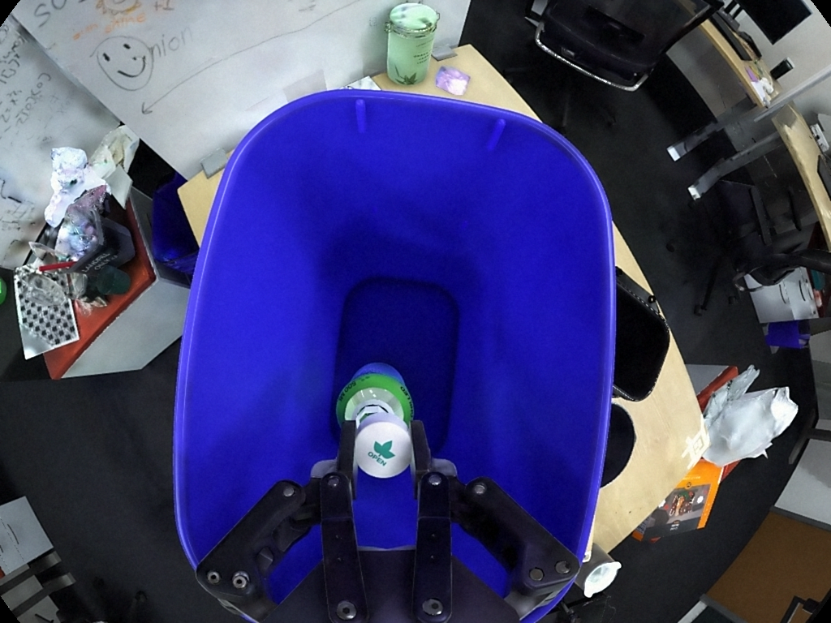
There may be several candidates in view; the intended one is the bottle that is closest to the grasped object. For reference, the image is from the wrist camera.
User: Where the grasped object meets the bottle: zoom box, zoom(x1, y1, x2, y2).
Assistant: zoom(330, 360, 460, 490)
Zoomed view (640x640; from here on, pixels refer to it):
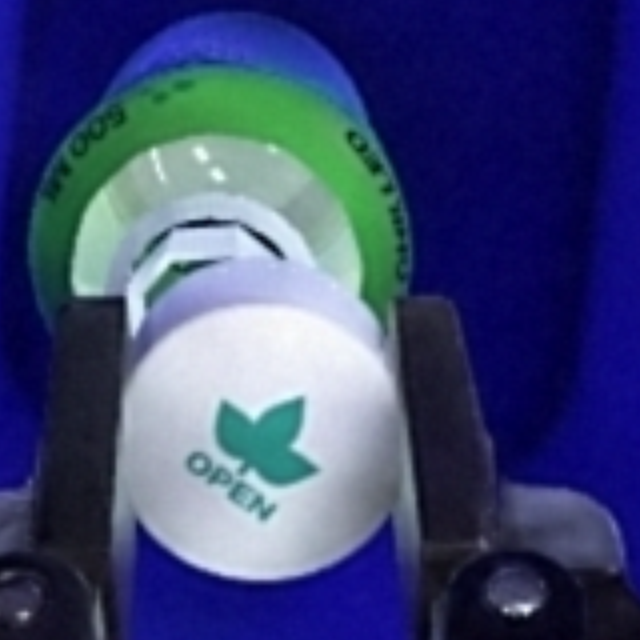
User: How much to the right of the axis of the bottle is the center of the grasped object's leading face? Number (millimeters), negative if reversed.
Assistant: 7
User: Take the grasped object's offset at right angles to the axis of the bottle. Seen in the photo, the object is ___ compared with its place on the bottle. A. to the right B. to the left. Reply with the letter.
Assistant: A
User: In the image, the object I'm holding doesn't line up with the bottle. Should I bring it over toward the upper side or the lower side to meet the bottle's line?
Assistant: lower
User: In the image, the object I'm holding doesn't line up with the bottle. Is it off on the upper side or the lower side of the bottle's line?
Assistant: upper
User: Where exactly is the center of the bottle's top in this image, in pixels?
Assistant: [208, 330]
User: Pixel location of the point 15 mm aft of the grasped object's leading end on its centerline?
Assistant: [260, 428]
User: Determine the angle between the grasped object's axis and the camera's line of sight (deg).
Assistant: 17
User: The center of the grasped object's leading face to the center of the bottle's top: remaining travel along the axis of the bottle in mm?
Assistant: Can't tell exactly when looking along the axis: probably 41 to 66 mm. A side view would settle it.
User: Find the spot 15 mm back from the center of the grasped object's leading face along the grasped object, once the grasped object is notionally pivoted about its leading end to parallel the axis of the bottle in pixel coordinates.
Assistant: [259, 426]
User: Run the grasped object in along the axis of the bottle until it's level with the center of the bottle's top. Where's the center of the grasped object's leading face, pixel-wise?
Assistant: [260, 292]
